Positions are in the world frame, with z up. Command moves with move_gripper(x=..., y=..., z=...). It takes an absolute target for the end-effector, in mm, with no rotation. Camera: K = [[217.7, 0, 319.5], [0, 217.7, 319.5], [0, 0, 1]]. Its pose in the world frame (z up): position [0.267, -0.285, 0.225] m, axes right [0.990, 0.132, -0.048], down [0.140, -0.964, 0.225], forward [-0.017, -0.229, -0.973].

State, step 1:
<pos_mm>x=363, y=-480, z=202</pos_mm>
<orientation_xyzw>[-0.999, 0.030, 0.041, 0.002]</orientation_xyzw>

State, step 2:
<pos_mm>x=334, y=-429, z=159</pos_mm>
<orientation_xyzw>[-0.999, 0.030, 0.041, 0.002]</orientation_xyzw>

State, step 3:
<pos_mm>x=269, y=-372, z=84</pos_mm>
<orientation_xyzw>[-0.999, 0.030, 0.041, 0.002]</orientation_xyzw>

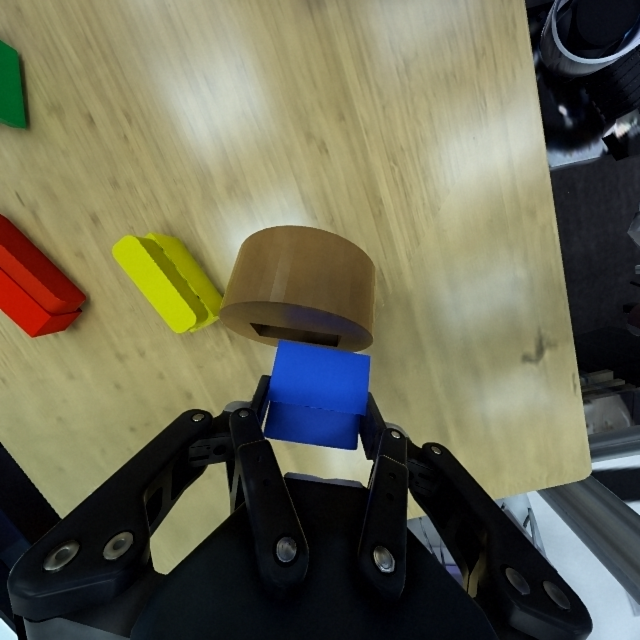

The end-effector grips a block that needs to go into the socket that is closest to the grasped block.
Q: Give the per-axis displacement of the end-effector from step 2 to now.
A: x=-65, y=57, z=-75

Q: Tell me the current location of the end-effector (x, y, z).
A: x=269, y=-372, z=84
